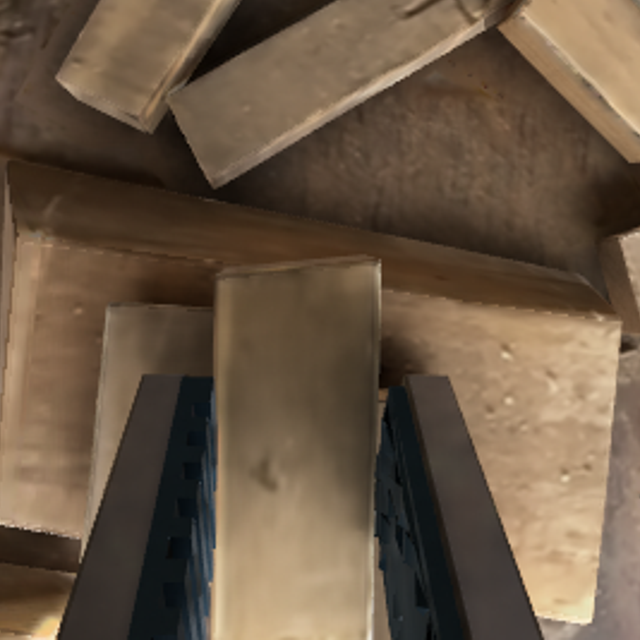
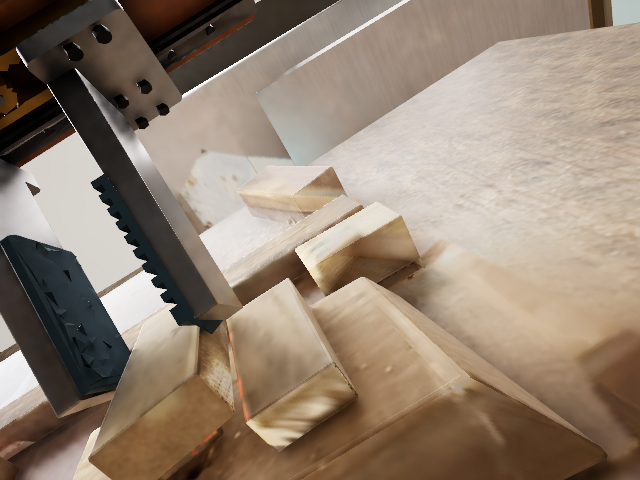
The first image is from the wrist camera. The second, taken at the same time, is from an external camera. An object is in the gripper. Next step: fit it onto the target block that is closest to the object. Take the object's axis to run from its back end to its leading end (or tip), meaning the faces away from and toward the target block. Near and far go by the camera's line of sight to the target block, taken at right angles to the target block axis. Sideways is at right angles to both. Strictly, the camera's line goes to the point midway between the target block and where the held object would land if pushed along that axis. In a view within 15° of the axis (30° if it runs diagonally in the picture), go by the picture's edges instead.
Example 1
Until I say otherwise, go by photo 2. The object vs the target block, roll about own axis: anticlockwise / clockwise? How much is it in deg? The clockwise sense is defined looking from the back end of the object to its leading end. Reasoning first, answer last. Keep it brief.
Across its leading end, its midline runs from (155, 406) to (231, 352)
Matched to the target block, that would run from (156, 405) to (231, 352)
So it's rolled about 2° anticlockwise
Answer: anticlockwise, 2 deg

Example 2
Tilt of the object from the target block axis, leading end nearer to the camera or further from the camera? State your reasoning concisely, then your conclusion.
Leading end at (193, 378)
10 mm back along its center line: (168, 352)
If it were straight, that would be at (168, 355)
The difference has a component of 3.0 px further from the camera
At about 1.95 px/mm, that's 3.0 / 1.95 = 1.5 mm
Its back end leans asin(1.5 / 10) = 9° that way, so its leading end points nearer to the camera
Answer: nearer

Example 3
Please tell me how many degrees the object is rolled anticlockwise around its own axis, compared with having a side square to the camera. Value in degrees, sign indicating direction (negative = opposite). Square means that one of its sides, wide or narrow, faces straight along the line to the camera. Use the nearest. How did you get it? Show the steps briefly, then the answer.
Across its leading end, its midline runs from (155, 406) to (231, 352)
Square to the camera, that would run from (156, 415) to (227, 345)
So it's rolled about 23° clockwise
Answer: -23
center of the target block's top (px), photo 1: (165, 439)
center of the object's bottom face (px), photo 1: (292, 423)
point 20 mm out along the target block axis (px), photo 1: (131, 474)
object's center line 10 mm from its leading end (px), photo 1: (293, 449)
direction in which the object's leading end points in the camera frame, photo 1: [-0.04, 0.02, 1.00]
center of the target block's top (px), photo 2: (270, 336)
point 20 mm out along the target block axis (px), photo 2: (229, 286)
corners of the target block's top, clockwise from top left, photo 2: (224, 317), (288, 275), (335, 362), (243, 426)
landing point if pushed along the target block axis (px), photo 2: (207, 391)
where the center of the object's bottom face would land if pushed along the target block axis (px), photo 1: (292, 416)
